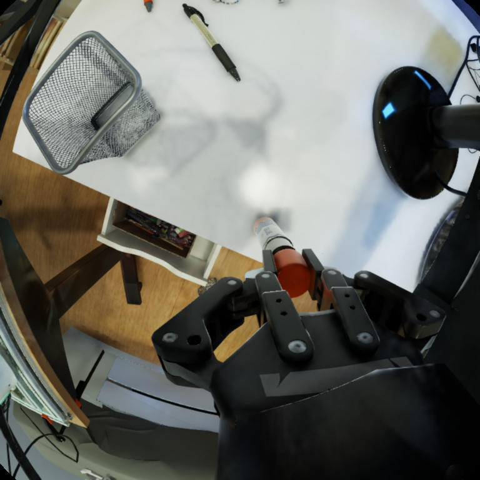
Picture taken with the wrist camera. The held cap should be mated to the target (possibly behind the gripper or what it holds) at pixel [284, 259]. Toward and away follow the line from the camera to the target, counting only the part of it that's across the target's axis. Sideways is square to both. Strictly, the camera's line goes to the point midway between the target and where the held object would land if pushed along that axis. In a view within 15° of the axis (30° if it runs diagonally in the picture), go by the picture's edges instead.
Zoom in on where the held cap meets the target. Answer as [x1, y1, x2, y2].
[240, 220, 340, 320]
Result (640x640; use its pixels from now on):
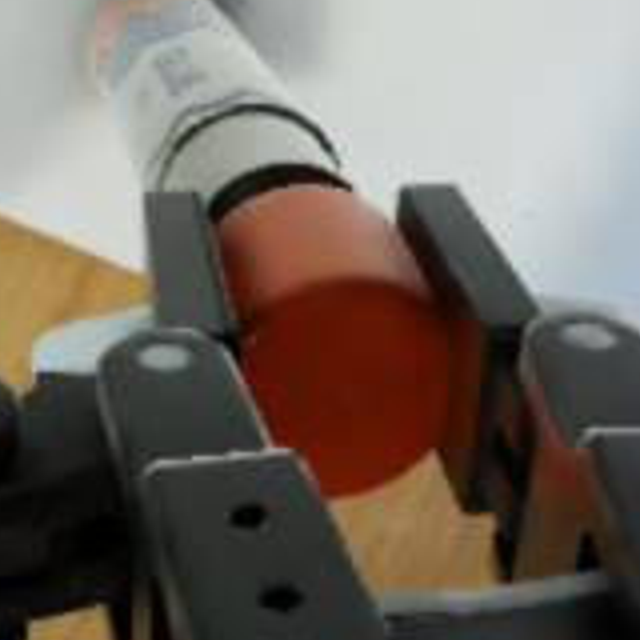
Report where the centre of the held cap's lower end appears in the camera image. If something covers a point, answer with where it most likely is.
(300, 291)
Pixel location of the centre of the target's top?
(281, 253)
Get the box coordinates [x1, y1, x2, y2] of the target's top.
[186, 162, 374, 340]
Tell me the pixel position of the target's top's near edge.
(236, 176)
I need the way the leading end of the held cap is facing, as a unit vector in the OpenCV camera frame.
[0.02, -0.34, 0.94]
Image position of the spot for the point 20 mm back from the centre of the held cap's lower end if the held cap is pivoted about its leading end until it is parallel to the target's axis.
(345, 369)
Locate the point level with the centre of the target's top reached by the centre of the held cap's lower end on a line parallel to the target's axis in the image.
(284, 264)
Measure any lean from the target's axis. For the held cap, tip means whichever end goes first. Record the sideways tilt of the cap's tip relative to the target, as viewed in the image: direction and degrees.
Right, 5°
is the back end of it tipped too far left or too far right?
left
